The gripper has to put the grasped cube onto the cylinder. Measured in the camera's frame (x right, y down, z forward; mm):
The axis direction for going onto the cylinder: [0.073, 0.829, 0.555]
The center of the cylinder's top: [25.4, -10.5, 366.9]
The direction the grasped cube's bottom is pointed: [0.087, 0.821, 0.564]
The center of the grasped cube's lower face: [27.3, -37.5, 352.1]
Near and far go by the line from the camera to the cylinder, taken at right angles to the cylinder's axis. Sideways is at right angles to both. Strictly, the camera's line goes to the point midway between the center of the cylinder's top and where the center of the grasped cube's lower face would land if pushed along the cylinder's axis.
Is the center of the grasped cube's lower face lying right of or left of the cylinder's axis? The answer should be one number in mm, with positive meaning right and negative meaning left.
+3.9

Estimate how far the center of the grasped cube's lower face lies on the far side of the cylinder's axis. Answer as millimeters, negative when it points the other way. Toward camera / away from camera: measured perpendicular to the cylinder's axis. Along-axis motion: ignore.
+2.9

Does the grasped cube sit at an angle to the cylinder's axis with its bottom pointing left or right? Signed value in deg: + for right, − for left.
+0.7

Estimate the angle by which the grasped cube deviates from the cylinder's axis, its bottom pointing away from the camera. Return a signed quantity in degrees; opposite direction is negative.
+0.7
